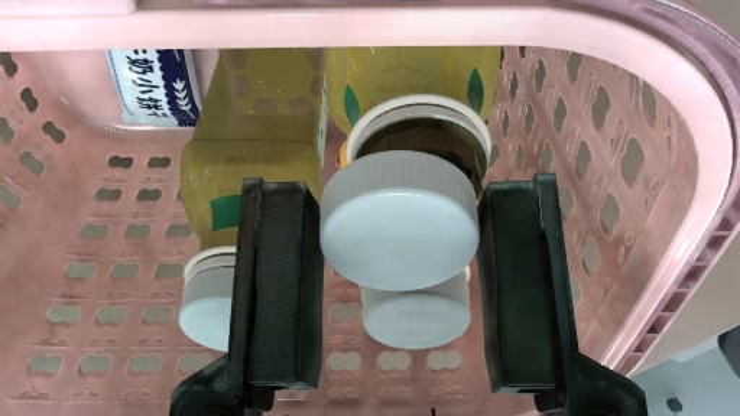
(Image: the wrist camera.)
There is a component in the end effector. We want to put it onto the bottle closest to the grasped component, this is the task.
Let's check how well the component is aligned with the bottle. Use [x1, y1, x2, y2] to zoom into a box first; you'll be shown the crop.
[270, 10, 560, 300]
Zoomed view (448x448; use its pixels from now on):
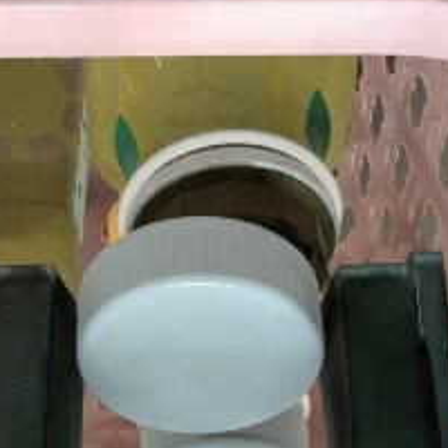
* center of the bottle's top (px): (234,282)
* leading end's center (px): (197,304)
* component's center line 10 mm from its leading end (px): (199,352)
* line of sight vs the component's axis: 47 degrees
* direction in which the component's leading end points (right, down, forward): [0.01, -0.73, 0.68]
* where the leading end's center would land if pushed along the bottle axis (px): (195,256)

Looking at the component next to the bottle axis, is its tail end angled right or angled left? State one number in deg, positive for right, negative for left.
0

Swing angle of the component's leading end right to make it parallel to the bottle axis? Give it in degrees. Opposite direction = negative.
0

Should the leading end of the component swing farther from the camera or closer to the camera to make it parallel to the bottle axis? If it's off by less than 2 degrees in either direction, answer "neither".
neither

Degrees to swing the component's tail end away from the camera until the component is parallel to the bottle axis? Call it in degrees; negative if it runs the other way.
1

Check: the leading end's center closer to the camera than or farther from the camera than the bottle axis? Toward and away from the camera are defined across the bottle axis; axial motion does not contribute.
closer
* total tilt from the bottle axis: 1 degree
